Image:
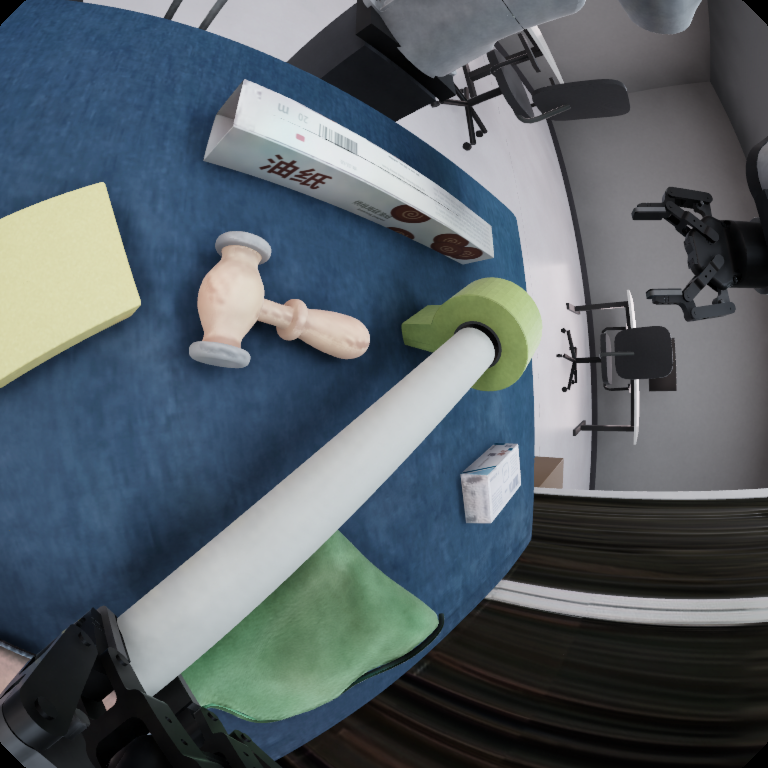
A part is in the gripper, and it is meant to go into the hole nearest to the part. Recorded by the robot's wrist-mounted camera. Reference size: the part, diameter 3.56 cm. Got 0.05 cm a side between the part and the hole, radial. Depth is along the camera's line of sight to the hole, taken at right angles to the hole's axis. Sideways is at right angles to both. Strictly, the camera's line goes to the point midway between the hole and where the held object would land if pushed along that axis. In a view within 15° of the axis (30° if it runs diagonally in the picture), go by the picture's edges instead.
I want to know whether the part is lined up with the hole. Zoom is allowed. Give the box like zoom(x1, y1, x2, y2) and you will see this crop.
zoom(360, 260, 550, 450)
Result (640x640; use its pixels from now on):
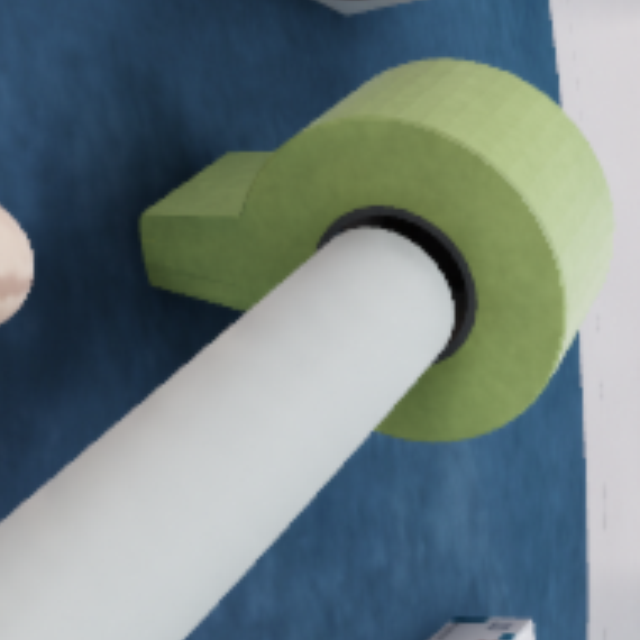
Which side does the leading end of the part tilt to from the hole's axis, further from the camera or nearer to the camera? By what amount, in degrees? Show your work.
If it were straight, the part would be seen about 36° from end-on
It's seen about 38° from end-on
Its tail end leans 38 - 36 = 2° further from the camera, so its leading end points nearer to the camera
=> 2° nearer
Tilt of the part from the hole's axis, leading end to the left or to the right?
right
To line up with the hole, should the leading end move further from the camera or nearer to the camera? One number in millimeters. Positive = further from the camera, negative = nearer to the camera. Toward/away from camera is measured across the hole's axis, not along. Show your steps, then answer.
Leading end at (382, 299), hole at (393, 288)
Gap along the axis ≈ 4.6 mm
Pushed straight in, it lands at (390, 290)
Its miss has a component of 3.2 px further from the camera
Scale that way ≈ 3.52 px/mm
Offset = 3.2 / 3.52 = 0.9 mm
=> -0.9
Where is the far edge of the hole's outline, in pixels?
(351, 335)
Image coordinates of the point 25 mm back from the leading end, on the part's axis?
(331, 350)
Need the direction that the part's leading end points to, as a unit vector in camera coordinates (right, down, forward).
[0.61, -0.50, 0.61]
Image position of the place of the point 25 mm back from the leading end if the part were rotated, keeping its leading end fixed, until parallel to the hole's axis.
(336, 350)
